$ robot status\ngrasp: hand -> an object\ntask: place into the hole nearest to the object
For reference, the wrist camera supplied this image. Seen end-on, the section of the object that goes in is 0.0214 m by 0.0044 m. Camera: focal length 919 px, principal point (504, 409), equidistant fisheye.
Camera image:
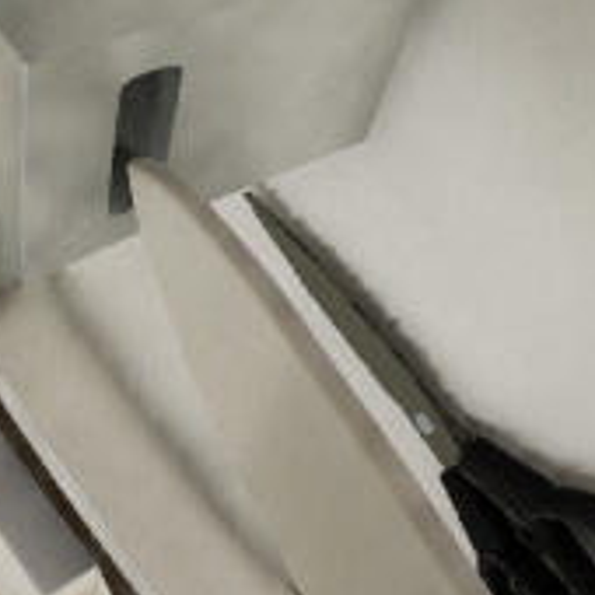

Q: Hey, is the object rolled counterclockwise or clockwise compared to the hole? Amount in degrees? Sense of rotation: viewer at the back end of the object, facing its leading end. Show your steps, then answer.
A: Across its leading end, its midline runs from (125, 159) to (151, 158)
Matched to the hole, that would run from (124, 162) to (152, 155)
So it's rolled about 15° clockwise
So: 15 degrees clockwise
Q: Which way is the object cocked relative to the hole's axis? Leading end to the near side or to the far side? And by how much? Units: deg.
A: 2 degrees to the far side
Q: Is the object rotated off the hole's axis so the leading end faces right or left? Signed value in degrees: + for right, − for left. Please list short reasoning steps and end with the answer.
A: Leading end at (138, 159)
50 mm back along its center line: (305, 460)
If it were straight, that would be at (363, 420)
The difference has a component of 69.2 px left
At about 8.36 px/mm, that's 69.2 / 8.36 = 8.3 mm
Its back end leans asin(8.3 / 50) = 10° that way, so its leading end points right
So: 10
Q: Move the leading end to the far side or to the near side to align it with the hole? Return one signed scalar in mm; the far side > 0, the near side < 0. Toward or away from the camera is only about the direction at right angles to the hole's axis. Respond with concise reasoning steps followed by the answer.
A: Leading end at (138, 159), hole at (142, 144)
Gap along the axis ≈ 3.1 mm
Pushed straight in, it lands at (127, 146)
Its miss has a component of 8.3 px to the near side
Scale that way ≈ 4.1 px/mm
Offset = 8.3 / 4.1 = 2.0 mm
So: 2.0
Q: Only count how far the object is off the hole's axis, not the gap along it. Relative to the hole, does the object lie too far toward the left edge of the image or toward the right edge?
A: It lies too far toward the left edge.
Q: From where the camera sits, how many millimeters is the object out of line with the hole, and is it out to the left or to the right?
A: 1.8 mm, to the left
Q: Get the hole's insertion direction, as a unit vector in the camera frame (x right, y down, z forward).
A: [-0.68, -0.72, 0.16]
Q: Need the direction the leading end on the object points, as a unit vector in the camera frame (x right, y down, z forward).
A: [-0.54, -0.81, 0.21]
